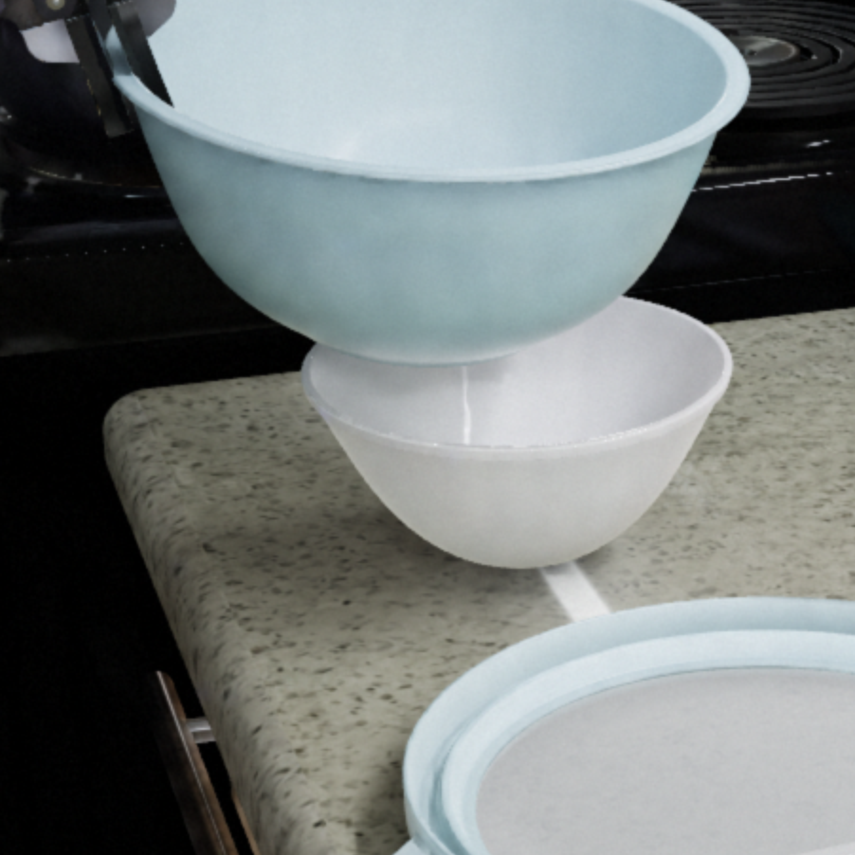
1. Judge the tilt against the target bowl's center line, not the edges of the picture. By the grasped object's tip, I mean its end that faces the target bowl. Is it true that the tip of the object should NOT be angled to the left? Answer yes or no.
yes
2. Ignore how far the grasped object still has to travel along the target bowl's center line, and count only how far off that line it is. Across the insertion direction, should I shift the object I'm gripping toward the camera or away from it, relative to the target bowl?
I should shift it toward the camera.
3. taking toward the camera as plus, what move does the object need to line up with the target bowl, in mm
+18.3 mm
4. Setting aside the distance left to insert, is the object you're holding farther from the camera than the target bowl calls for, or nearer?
Farther
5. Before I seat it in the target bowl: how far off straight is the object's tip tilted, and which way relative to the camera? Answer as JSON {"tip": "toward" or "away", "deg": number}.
{"tip": "away", "deg": 5}
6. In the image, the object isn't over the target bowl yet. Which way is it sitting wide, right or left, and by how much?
Left, 28.3 mm
